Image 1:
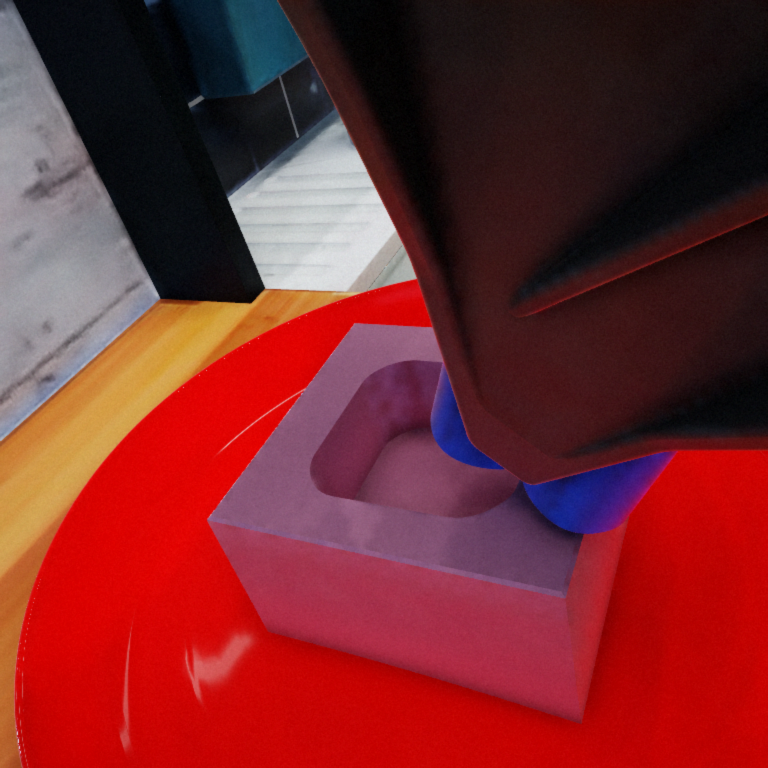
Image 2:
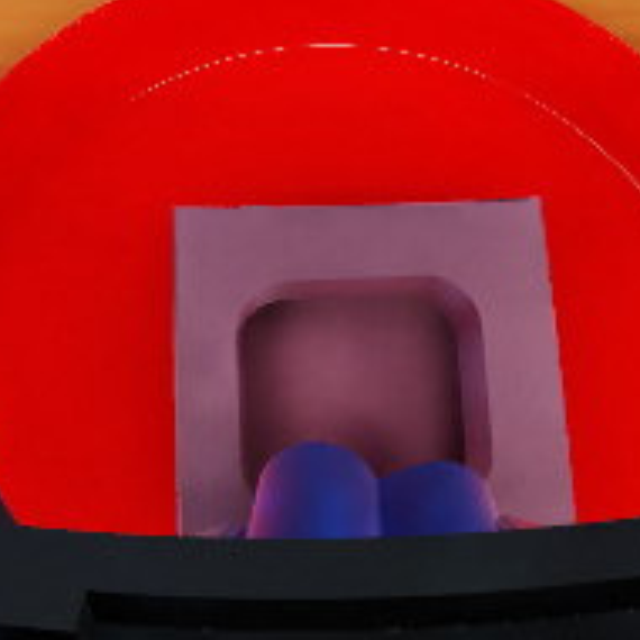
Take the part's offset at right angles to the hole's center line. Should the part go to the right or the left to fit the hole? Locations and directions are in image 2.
It should go to the right.
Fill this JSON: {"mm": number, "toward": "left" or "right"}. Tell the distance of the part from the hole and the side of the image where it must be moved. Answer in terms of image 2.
{"mm": 1, "toward": "right"}
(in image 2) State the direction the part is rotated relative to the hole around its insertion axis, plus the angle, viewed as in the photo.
clockwise, 13°
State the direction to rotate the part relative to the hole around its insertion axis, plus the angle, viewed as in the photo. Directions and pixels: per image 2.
counterclockwise, 13°
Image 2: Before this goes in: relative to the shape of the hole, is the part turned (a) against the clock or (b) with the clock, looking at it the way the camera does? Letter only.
b
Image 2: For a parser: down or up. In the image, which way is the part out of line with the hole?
down
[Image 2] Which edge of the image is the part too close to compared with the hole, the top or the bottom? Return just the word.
bottom
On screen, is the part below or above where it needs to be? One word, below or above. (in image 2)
below
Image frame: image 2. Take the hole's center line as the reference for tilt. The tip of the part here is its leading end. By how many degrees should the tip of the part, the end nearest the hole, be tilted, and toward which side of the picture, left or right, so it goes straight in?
6° to the left
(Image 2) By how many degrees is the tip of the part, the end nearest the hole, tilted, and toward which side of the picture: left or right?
6° to the right
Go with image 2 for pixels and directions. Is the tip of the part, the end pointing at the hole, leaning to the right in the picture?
Yes
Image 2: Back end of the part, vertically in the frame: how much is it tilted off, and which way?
23°, down
